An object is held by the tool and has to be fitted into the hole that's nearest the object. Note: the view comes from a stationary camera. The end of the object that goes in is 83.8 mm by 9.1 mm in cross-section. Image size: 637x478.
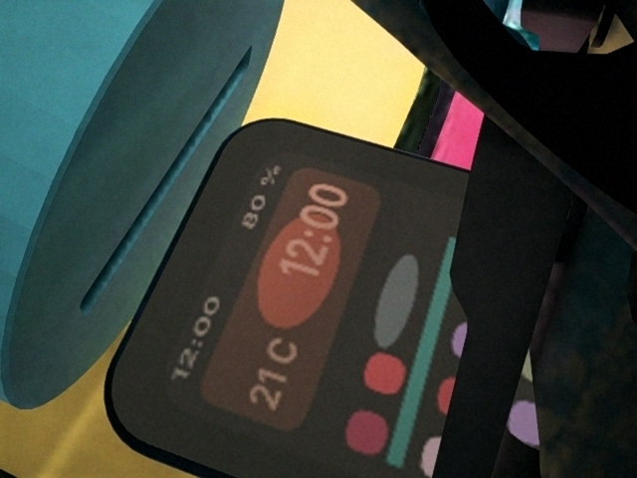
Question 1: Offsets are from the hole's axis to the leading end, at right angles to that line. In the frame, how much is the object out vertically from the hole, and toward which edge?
18.8 mm, toward the bottom edge
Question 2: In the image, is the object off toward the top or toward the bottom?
Bottom
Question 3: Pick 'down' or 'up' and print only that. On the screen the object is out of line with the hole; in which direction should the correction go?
up
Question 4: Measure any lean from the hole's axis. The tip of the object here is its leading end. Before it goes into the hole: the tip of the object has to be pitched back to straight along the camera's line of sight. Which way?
Toward the lens
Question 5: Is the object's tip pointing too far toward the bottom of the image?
Yes
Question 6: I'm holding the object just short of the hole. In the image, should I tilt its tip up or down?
Up
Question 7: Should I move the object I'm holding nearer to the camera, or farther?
I should move it farther.
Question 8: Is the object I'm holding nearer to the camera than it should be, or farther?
It's nearer than it should be.
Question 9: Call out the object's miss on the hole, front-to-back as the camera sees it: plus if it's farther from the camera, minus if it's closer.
-18.1 mm
